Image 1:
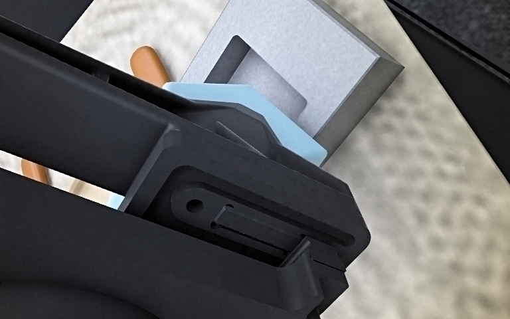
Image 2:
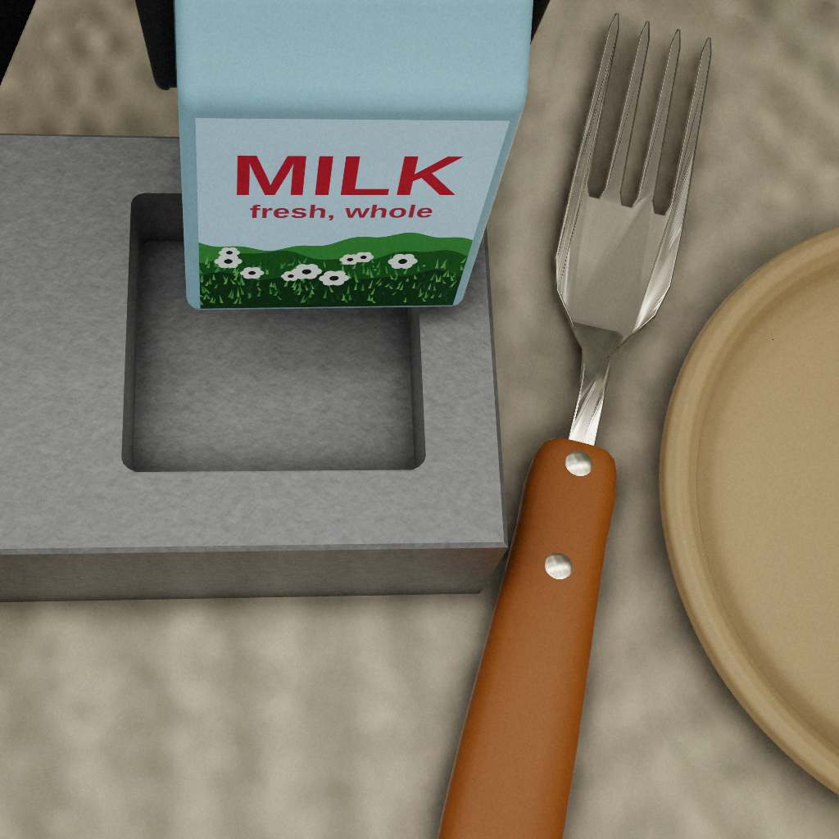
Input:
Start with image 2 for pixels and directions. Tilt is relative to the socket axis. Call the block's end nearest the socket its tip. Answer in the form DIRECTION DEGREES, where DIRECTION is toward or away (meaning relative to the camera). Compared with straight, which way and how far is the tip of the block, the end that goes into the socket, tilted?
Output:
toward 5

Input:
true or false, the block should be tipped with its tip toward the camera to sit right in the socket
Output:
false

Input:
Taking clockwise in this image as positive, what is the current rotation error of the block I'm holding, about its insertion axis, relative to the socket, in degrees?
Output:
-2°

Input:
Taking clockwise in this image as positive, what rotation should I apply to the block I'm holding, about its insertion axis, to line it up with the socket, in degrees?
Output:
+2°

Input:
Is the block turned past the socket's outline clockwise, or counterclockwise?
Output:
counterclockwise

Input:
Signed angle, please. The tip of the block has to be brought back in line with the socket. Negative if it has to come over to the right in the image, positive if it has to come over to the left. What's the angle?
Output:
-2°

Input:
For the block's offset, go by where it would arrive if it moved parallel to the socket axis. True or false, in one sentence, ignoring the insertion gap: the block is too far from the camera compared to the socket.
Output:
True, it is too far from the camera.

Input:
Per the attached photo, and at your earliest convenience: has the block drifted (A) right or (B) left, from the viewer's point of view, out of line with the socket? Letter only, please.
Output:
A

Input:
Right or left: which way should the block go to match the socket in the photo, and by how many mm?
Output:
Left, 6.7 mm
